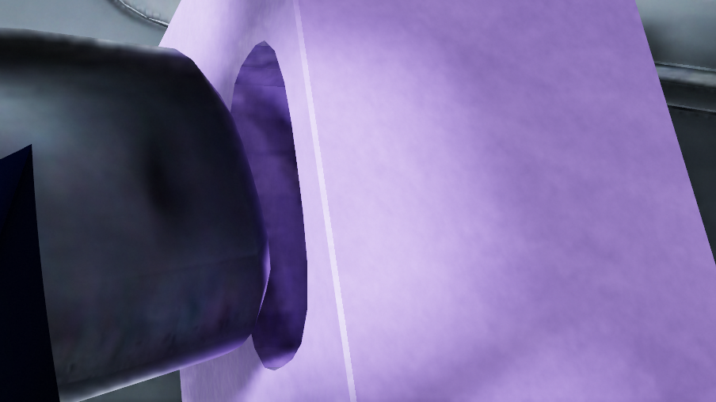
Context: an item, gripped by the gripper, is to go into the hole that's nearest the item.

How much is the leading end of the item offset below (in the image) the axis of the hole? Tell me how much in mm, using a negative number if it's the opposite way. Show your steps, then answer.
Leading end at x=216, y=198, hole at x=264, y=200
Gap along the axis ≈ 6.9 mm
Pushed straight in, it lands at x=263, y=199
Its miss has a component of 1.5 px up in the image
Scale that way ≈ 7.15 px/mm
Offset = 1.5 / 7.15 = 0.2 mm
So: -0.2
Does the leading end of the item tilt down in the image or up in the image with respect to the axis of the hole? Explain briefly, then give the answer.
Leading end at x=216, y=198
20 mm back along its center line: x=87, y=209
If it were straight, that would be at x=68, y=196
The difference has a component of 11.8 px down in the image
At about 7.9 px/mm, that's 11.8 / 7.9 = 1.5 mm
Its back end leans asin(1.5 / 20) = 4° that way, so its leading end points up in the image
So: up
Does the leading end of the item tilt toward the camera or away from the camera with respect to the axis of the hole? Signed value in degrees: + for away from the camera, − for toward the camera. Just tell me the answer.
19
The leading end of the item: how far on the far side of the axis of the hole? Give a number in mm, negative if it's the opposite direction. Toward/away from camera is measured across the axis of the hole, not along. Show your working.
Leading end at x=216, y=198, hole at x=264, y=200
Gap along the axis ≈ 6.9 mm
Pushed straight in, it lands at x=263, y=199
Its miss has a component of 0.8 px away from the camera
Scale that way ≈ 2.46 px/mm
Offset = 0.8 / 2.46 = 0.3 mm
So: 0.3
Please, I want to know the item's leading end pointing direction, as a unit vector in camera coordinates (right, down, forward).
[0.72, -0.01, 0.69]
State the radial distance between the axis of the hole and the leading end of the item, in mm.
0.4
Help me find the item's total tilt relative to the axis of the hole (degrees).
20
